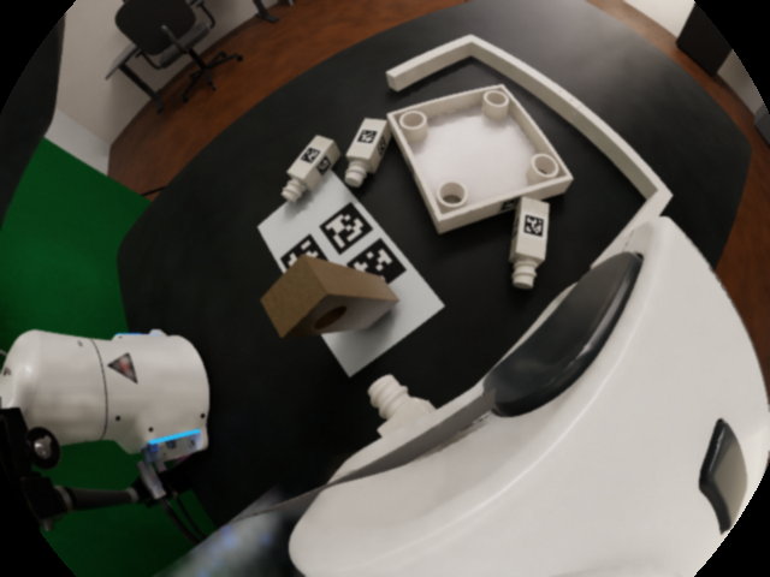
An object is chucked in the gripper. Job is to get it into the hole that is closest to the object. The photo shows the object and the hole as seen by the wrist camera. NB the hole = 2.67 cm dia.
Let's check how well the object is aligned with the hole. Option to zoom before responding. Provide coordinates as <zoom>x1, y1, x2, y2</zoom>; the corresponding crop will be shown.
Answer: <zoom>230, 240, 420, 430</zoom>
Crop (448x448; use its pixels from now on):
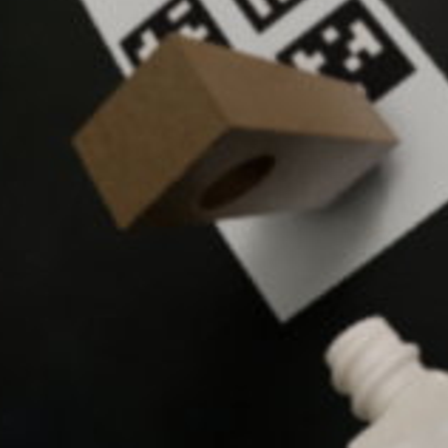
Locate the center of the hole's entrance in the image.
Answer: (236, 183)
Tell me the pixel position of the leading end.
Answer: (354, 340)
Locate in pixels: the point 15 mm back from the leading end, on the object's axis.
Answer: (386, 381)
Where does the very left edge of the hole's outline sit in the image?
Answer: (198, 208)
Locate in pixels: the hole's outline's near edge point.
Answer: (228, 170)
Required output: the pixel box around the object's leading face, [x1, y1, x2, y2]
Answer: [324, 316, 384, 363]
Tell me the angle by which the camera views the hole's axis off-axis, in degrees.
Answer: 72°
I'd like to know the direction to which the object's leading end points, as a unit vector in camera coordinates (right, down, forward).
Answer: [-0.57, -0.58, 0.58]
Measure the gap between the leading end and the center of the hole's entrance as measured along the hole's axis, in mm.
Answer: 55.8 mm
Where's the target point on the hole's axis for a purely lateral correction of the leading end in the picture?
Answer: (348, 344)
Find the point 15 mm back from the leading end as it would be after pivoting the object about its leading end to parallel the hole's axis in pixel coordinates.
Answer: (386, 384)
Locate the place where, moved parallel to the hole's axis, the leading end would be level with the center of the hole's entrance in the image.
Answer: (243, 180)
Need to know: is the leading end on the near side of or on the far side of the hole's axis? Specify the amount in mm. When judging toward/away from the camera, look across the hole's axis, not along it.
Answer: Hard to tell from this view: probably between 5.0 mm to the near side and 6.0 mm to the far side. I'd look again from closer, or from another side.
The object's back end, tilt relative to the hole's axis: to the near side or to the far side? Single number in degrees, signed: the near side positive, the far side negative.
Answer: 20
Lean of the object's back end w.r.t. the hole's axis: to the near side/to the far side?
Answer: near side
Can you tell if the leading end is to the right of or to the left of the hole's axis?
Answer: right
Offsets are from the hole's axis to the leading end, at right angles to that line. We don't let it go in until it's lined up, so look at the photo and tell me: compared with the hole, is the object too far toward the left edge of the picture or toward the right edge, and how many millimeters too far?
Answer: Toward the right edge, 2.0 mm
